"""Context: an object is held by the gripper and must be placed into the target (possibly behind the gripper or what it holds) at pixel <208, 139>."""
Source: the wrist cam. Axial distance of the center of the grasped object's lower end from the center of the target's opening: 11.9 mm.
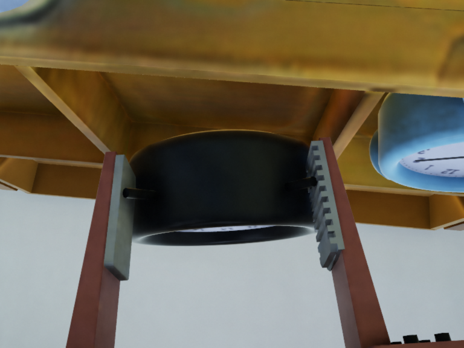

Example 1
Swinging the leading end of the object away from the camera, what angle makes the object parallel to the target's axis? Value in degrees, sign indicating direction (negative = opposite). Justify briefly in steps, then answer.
If it were straight, the object would be seen about 72° from end-on
It's seen about 73° from end-on
Its tail end leans 73 - 72 = 1° away from the camera, so its leading end points towards the camera
So: +1
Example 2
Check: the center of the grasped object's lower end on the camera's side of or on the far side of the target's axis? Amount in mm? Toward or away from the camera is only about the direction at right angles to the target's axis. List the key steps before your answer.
Leading end at (222,157), target at (208,139)
Gap along the axis ≈ 11.9 mm
Pushed straight in, it lands at (224,133)
Its miss has a component of 7.6 px towards the camera
Scale that way ≈ 0.74 px/mm
Offset = 7.6 / 0.74 = 10.3 mm
So: camera's side, 10.3 mm
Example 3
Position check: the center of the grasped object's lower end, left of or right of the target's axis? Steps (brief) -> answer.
Leading end at (222,157), target at (208,139)
Gap along the axis ≈ 11.9 mm
Pushed straight in, it lands at (224,133)
Its miss has a component of 15.2 px right
Scale that way ≈ 2.04 px/mm
Offset = 15.2 / 2.04 = 7.5 mm
So: right
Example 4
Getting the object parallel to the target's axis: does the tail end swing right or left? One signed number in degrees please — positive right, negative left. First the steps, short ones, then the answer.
Leading end at (222,157)
30 mm back along its center line: (225,220)
If it were straight, that would be at (215,220)
The difference has a component of 10.4 px right
At about 2.22 px/mm, that's 10.4 / 2.22 = 4.7 mm
Its tail end leans asin(4.7 / 30) = 9° that way, so its leading end points left
So: -9
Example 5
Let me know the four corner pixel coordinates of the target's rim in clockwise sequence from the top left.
(28,66), (367,90), (311,181), (123,165)
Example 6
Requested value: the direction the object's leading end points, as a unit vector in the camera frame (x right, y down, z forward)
[-0.06, -0.97, 0.25]
